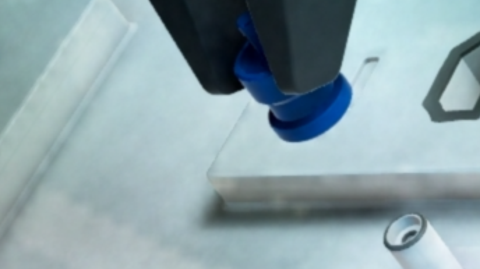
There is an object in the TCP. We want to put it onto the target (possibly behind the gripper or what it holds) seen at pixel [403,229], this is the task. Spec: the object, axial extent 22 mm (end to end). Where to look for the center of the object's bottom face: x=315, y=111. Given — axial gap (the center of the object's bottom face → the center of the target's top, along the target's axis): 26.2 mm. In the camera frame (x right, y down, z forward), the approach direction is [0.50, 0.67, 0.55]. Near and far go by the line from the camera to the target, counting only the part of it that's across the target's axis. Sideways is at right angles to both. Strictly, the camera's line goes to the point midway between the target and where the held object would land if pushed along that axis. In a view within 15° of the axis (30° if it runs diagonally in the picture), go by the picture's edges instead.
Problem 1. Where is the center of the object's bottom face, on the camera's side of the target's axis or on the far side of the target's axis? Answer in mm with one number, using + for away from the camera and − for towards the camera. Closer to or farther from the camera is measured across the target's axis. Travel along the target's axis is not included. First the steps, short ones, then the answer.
Lower end at x=315, y=111, target at x=403, y=229
Gap along the axis ≈ 26.2 mm
Pushed straight on, it lands at x=392, y=214
Its miss has a component of 19.0 px away from the camera
Scale that way ≈ 3.53 px/mm
Offset = 19.0 / 3.53 = 5.4 mm
Answer: 5.4
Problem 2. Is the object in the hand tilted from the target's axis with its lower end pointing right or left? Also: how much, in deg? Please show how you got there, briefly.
Lower end at x=315, y=111
20 mm back along its center line: x=251, y=26
If it were straight, that would be at x=251, y=26
The difference has a component of 0.1 px right
At about 6.32 px/mm, that's 0.1 / 6.32 = 0.0 mm
Its rear end leans asin(0.0 / 20) = 0° that way
Answer: 0°
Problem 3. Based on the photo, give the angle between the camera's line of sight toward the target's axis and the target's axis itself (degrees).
53°
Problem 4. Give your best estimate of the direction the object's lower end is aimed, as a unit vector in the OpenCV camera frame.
[0.50, 0.67, 0.55]
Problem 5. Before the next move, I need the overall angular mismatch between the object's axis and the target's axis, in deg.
0°
